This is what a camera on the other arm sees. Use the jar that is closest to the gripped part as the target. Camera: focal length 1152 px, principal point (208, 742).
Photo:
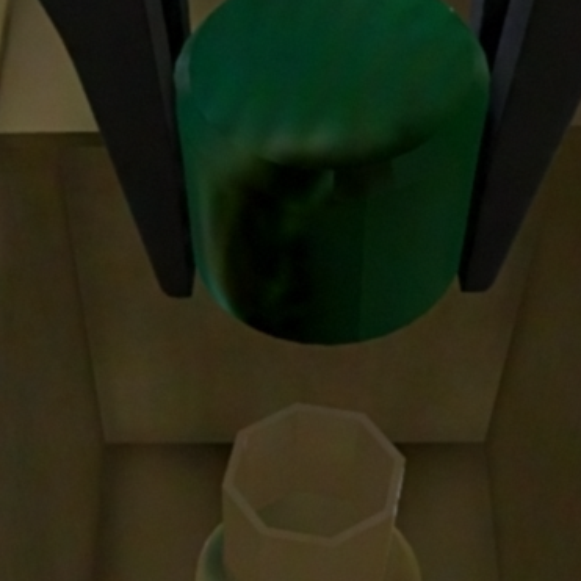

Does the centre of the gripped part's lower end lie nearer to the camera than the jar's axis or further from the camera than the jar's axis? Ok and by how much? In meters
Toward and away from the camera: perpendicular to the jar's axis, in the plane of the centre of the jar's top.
Further, 0.0038 m

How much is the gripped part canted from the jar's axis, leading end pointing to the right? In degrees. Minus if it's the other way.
1

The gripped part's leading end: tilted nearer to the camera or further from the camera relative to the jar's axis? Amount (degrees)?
Further, 8 deg
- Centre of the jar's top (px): (313, 471)
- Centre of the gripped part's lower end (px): (326, 237)
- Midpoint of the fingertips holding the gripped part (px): (324, 271)
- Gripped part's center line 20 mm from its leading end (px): (333, 88)
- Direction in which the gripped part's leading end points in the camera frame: [0.06, 0.34, 0.94]
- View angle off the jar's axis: 41 deg
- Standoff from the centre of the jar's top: 0.0368 m
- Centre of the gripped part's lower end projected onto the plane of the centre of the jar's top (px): (311, 451)
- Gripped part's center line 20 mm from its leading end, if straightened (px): (338, 71)
